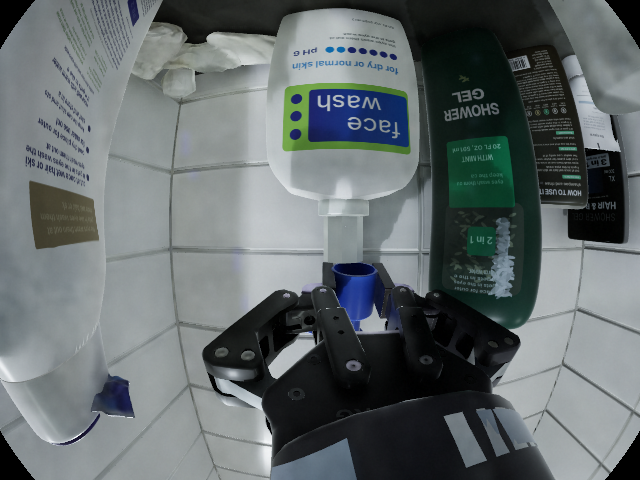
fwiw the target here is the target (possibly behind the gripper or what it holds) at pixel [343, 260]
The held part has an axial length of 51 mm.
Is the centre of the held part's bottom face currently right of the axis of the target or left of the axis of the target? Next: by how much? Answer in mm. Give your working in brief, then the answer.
Leading end at [354, 268], target at [343, 260]
Gap along the axis ≈ 4.8 mm
Pushed straight on, it lands at [354, 260]
Its miss has a component of 11.6 px right
Scale that way ≈ 1.56 px/mm
Offset = 11.6 / 1.56 = 7.4 mm
So: right, 7.4 mm
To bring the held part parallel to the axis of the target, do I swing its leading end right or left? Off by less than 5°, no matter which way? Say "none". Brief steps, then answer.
Leading end at [354, 268]
30 mm back along its center line: [351, 309]
If it were straight, that would be at [353, 312]
The difference has a component of 2.0 px left
At about 1.48 px/mm, that's 2.0 / 1.48 = 1.4 mm
Its rear end leans asin(1.4 / 30) = 3° that way, so its leading end points right
So: none
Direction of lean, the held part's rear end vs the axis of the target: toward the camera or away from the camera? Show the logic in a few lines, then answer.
Leading end at [354, 268]
30 mm back along its center line: [351, 309]
If it were straight, that would be at [353, 312]
The difference has a component of 2.3 px away from the camera
At about 0.47 px/mm, that's 2.3 / 0.47 = 4.9 mm
Its rear end leans asin(4.9 / 30) = 9° that way, so its leading end points toward the camera
So: away
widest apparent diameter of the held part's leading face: 46 px
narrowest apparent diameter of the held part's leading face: 15 px
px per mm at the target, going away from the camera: 0.2
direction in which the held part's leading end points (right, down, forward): [0.03, -0.98, -0.21]
